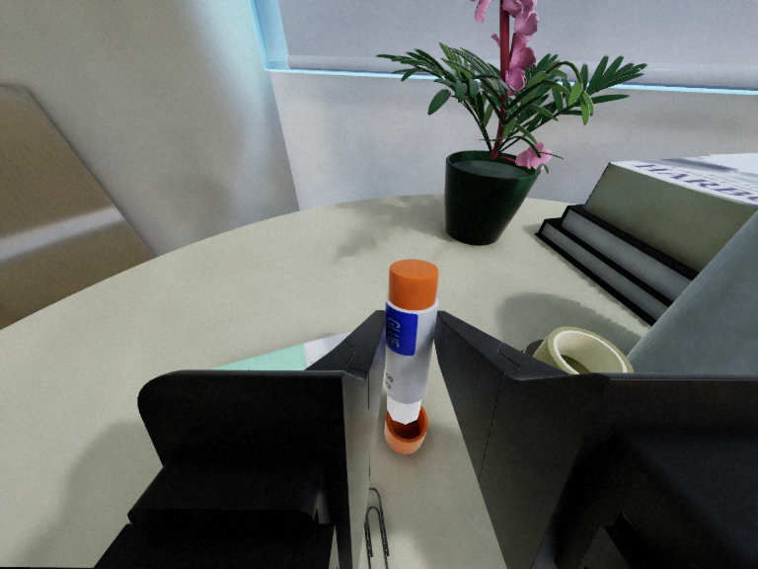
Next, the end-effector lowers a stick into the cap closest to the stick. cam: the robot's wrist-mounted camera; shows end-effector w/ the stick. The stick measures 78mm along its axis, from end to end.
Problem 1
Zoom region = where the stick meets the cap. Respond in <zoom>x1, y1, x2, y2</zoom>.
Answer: <zoom>320, 310, 490, 480</zoom>
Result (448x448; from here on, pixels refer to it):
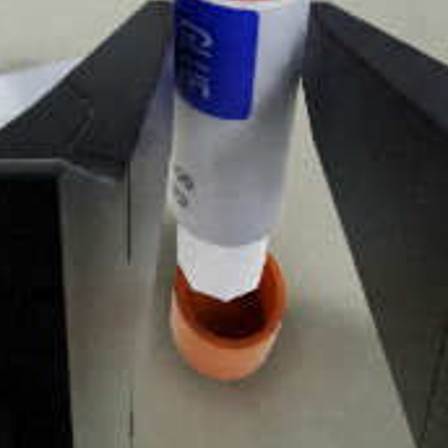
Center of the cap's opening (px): [229, 287]
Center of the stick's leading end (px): [221, 259]
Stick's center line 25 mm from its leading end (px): [228, 164]
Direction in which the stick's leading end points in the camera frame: [0.00, 0.89, 0.46]
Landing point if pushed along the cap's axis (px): [219, 266]
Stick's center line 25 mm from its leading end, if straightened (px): [233, 196]
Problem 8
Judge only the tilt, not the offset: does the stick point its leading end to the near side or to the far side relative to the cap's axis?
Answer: Near side
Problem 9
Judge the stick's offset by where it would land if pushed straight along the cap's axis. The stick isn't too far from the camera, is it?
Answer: Yes, it is.
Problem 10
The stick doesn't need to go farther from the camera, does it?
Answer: No, it doesn't.
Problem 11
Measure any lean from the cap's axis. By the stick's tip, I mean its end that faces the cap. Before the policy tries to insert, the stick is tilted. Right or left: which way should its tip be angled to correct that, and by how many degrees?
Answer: Left, 5.0 degrees
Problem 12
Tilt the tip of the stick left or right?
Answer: Left
